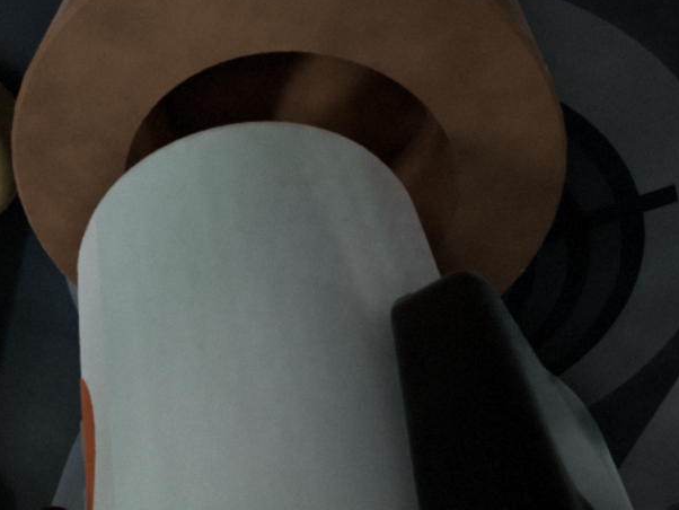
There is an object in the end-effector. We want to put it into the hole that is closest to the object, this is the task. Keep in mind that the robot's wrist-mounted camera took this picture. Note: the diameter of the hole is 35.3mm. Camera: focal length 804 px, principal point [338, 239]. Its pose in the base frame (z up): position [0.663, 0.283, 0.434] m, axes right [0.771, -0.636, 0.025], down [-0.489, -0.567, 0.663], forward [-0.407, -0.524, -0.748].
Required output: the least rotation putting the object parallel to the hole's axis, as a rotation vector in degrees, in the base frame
[-7, -8, 0]

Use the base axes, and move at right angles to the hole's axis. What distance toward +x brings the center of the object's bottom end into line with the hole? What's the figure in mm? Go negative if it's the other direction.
5

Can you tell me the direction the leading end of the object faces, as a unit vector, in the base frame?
[-0.15, 0.12, -0.98]

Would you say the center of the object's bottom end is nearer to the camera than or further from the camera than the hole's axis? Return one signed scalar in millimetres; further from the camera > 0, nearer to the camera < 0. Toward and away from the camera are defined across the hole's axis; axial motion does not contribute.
3

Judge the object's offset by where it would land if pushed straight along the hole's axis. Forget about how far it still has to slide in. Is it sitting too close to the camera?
No

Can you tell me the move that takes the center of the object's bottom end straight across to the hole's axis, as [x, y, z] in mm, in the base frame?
[4.9, -0.7, 0.0]

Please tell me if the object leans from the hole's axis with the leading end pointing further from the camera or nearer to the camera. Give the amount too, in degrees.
further, 1.1°
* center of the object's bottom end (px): [252, 253]
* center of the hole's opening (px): [293, 200]
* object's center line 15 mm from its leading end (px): [274, 364]
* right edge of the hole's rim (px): [456, 210]
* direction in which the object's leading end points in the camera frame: [-0.21, -0.65, 0.73]
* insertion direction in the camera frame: [-0.03, -0.66, 0.75]
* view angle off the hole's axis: 38.8°
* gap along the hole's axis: 5 mm
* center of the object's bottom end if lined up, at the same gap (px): [292, 234]
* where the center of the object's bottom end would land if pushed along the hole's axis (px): [255, 219]
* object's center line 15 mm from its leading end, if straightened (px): [243, 367]
